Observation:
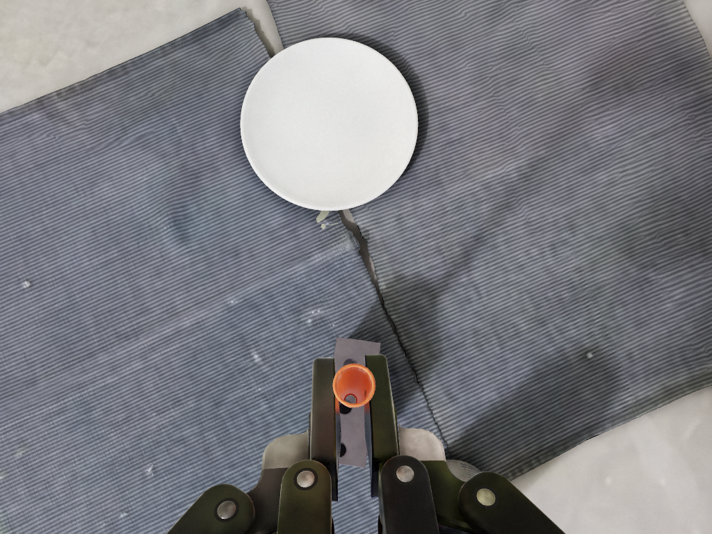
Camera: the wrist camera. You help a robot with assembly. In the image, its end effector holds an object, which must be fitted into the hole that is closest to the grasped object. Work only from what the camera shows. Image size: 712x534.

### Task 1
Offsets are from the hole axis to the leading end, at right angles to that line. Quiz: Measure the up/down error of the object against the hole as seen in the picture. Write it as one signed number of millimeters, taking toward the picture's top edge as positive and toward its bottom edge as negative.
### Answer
+2.7 mm
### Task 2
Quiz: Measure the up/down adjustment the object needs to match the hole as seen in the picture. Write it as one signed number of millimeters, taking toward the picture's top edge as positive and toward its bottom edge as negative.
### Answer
-2.7 mm
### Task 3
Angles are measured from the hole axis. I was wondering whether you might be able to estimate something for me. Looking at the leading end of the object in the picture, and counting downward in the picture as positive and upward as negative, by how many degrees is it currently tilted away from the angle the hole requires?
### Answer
-6°
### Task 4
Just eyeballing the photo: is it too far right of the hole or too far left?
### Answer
It's too far right.
